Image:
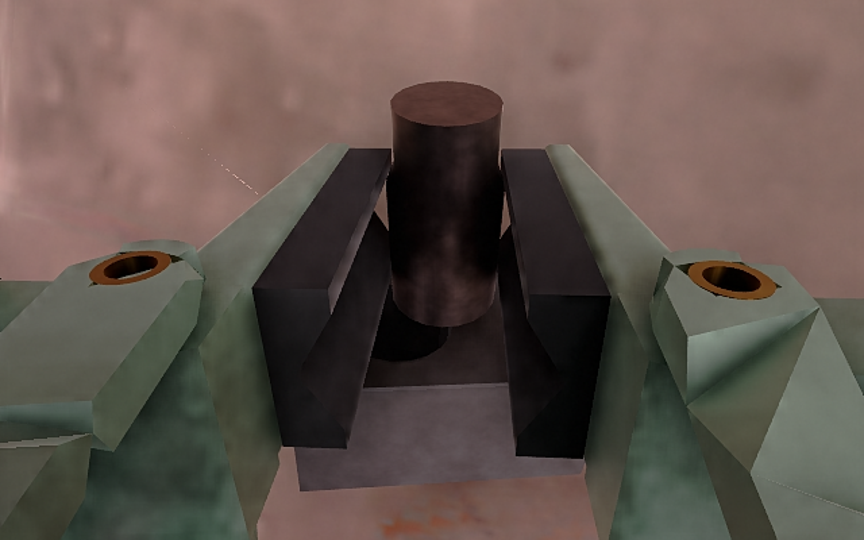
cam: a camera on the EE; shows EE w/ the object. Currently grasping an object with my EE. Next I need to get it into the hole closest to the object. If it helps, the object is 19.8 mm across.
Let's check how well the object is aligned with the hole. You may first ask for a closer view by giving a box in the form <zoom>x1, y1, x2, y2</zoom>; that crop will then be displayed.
<zoom>170, 0, 660, 490</zoom>
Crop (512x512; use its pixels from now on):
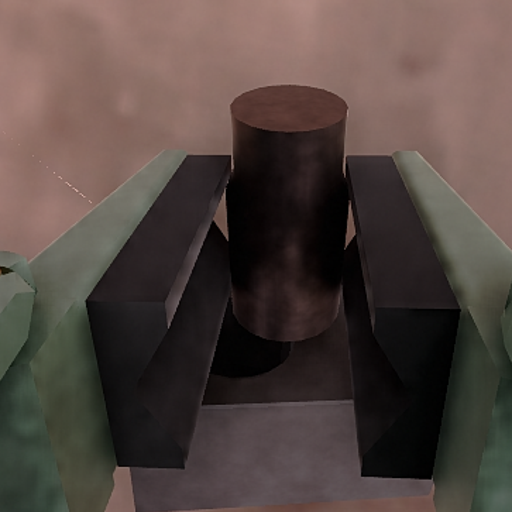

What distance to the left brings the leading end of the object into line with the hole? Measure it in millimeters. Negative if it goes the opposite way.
+9

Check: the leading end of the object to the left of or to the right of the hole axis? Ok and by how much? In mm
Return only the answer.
9 mm right

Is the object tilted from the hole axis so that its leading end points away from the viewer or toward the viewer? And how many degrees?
3° away

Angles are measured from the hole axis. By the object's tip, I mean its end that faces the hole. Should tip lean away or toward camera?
toward
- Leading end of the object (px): [285, 303]
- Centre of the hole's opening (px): [236, 334]
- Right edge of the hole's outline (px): [295, 338]
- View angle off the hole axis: 48°
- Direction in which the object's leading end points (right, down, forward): [0.00, 0.77, 0.64]

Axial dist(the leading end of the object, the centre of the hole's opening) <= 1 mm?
No
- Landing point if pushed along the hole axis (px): [281, 339]
